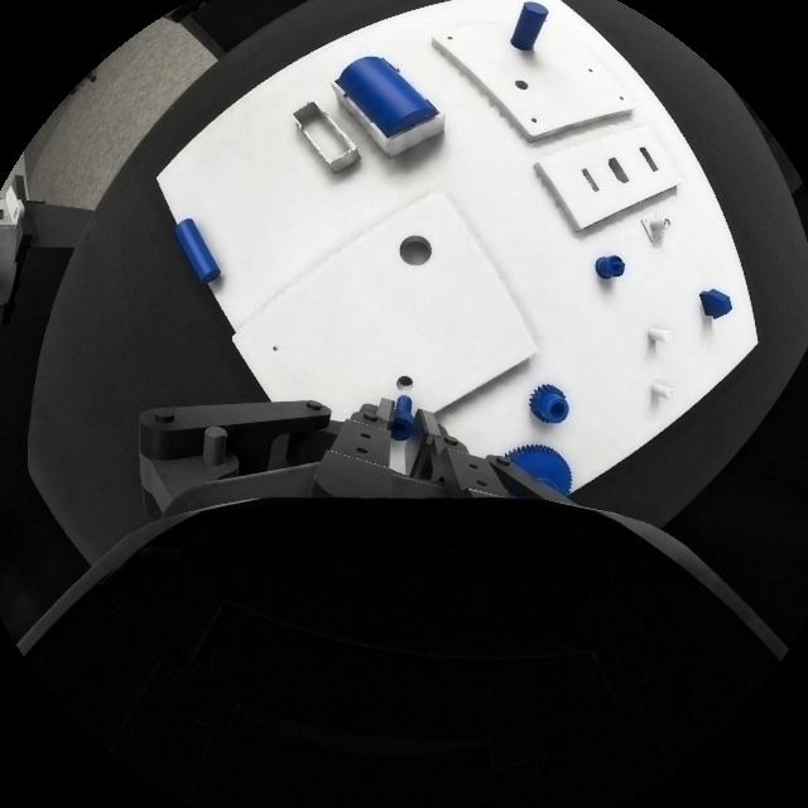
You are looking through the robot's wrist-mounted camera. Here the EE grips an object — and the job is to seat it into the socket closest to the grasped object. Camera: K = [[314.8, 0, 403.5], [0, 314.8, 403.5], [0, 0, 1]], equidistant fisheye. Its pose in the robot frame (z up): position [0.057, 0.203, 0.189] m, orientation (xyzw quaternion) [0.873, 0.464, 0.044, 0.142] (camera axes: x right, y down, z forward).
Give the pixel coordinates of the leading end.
(404,402)

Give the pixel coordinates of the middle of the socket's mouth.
(404,384)

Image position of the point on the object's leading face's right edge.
(412,402)

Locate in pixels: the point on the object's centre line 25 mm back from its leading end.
(400,426)

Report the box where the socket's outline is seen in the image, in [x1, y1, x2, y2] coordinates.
[396, 376, 412, 392]

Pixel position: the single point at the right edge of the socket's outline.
(413,384)

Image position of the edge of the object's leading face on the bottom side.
(404,408)

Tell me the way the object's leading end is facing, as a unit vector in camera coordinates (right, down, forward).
[0.08, -0.46, 0.89]

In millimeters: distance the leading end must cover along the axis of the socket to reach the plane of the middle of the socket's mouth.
Hard to tell when looking along the axis: probably 0 to 16 mm. A look from the side would settle it.

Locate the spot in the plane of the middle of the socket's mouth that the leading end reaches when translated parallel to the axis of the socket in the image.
(405,397)

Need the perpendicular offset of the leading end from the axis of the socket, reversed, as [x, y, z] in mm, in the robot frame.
[-6.6, 4.0, 0.0]

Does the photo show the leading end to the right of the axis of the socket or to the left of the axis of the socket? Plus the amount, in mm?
0 mm

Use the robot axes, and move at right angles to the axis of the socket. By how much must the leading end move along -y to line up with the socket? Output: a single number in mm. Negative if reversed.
-4

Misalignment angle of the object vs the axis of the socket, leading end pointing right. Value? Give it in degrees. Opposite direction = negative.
1

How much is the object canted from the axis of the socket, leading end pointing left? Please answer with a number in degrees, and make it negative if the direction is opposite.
-1

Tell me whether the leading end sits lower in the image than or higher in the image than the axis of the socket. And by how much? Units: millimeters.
Lower, 8 mm

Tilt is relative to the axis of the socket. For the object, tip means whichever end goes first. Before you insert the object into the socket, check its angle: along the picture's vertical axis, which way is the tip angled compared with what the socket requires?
Up
